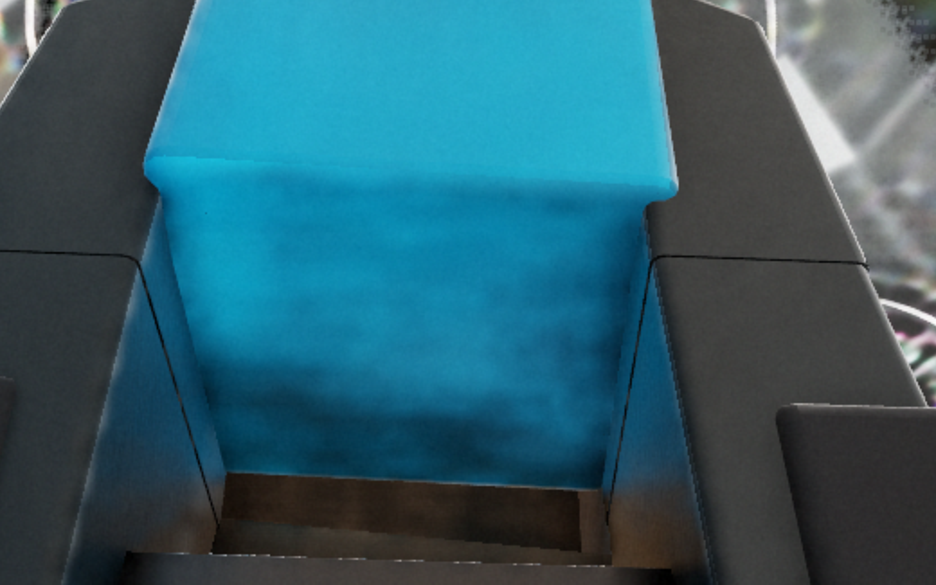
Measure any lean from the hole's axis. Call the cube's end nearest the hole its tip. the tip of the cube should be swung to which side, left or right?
left
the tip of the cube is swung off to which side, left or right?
right
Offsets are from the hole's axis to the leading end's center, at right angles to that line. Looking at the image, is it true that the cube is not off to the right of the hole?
Yes
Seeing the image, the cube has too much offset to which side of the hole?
The left
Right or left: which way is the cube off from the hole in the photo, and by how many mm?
Left, 2 mm
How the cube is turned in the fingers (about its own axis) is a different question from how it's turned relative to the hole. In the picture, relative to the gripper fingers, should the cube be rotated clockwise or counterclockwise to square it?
It should be rotated counterclockwise.
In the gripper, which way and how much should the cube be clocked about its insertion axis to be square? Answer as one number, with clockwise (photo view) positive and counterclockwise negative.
-3°
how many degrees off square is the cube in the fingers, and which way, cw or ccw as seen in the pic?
3° cw
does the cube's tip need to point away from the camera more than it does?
no
